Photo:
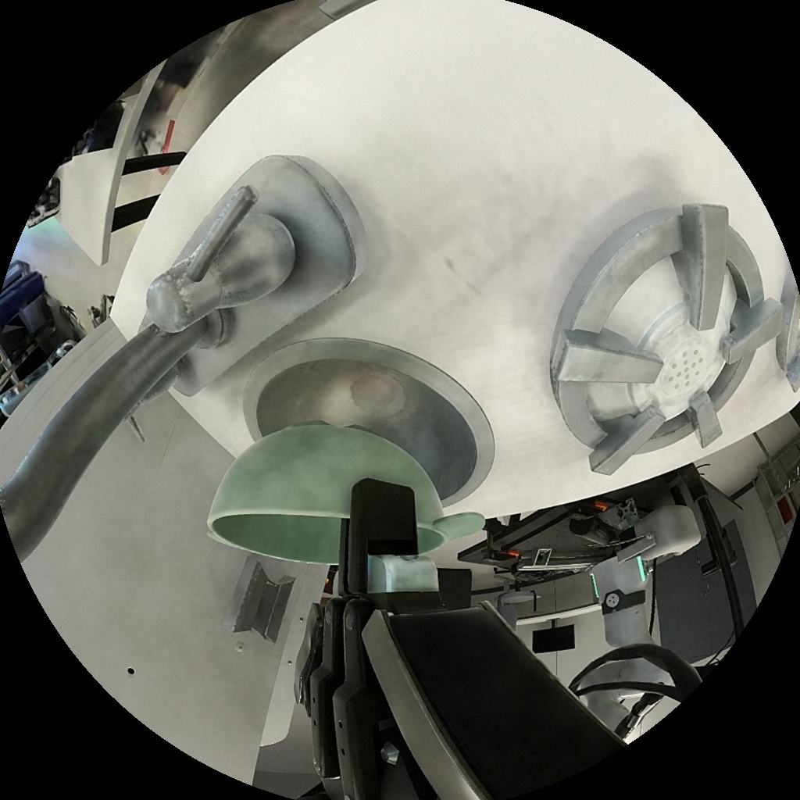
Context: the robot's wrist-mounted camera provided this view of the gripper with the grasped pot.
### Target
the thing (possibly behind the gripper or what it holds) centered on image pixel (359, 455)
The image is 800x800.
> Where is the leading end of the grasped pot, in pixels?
(331,456)
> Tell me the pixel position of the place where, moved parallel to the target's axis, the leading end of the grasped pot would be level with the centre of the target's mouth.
(337,442)
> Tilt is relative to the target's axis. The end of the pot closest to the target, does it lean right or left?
It leans left.
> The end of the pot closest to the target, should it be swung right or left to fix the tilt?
It should be swung right.
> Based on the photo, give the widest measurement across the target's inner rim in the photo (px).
225
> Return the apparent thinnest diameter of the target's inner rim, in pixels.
139
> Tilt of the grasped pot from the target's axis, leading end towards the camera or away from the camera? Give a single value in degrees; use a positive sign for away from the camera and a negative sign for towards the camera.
-3
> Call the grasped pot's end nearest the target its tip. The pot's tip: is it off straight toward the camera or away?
Toward, by 3°.
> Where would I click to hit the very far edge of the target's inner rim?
(340,500)
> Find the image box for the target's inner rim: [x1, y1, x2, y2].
[256, 359, 474, 509]
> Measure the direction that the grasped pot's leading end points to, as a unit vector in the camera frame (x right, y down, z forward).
[-0.07, -0.75, 0.65]
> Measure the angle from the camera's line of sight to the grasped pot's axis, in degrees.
61
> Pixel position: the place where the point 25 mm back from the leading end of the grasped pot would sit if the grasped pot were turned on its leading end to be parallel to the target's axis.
(318,492)
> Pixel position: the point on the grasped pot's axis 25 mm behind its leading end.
(329,495)
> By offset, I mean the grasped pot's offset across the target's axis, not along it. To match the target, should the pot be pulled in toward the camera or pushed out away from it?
Pushed out
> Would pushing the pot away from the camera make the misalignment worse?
No
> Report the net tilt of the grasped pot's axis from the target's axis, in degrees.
15
